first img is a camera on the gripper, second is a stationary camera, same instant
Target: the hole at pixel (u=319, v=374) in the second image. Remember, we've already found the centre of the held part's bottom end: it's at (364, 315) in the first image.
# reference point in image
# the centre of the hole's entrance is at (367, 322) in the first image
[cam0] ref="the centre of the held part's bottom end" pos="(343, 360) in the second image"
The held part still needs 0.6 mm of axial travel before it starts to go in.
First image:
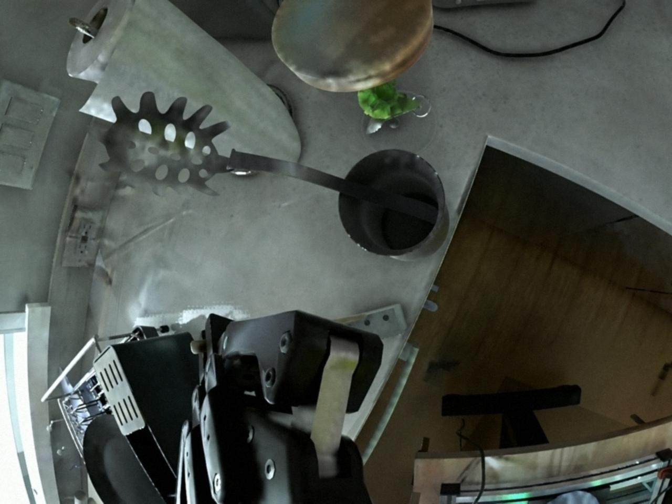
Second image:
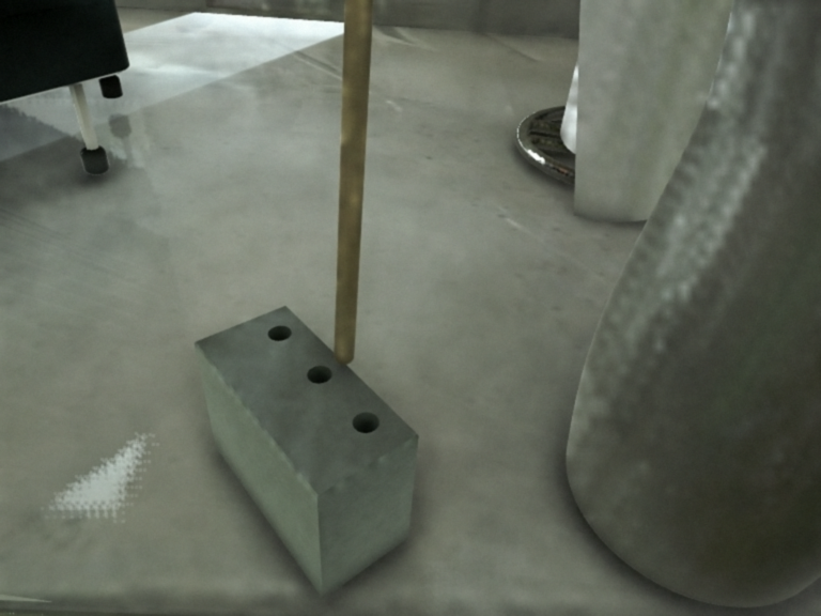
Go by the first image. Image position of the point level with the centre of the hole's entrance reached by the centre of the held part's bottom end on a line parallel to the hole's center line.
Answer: (364, 315)

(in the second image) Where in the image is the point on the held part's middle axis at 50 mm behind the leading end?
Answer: (351, 193)

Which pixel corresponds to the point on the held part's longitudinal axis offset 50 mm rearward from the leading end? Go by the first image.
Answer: (347, 319)

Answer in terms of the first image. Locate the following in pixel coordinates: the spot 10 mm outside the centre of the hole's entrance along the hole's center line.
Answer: (364, 324)

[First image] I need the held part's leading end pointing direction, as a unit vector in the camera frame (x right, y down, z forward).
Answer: [0.41, 0.10, 0.91]

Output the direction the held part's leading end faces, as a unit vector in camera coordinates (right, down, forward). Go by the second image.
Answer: [-0.09, 0.84, 0.53]

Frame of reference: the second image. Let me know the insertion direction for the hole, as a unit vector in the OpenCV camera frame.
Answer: [-0.06, 0.79, 0.61]

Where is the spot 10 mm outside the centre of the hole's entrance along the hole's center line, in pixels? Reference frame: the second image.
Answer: (318, 347)

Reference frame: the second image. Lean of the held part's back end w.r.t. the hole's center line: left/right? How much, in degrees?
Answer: Right, 3°

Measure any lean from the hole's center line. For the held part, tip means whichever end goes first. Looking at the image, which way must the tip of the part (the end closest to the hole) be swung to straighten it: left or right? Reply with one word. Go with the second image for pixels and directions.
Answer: right

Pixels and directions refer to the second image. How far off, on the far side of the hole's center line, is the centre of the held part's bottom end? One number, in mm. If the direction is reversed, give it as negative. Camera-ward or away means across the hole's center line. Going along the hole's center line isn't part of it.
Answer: 4.7

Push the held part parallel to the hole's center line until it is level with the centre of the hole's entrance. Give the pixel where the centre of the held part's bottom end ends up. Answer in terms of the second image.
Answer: (344, 362)

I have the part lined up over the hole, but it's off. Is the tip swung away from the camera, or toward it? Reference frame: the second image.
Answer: Toward the camera.

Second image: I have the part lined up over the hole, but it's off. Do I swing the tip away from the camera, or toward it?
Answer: Away from the camera.
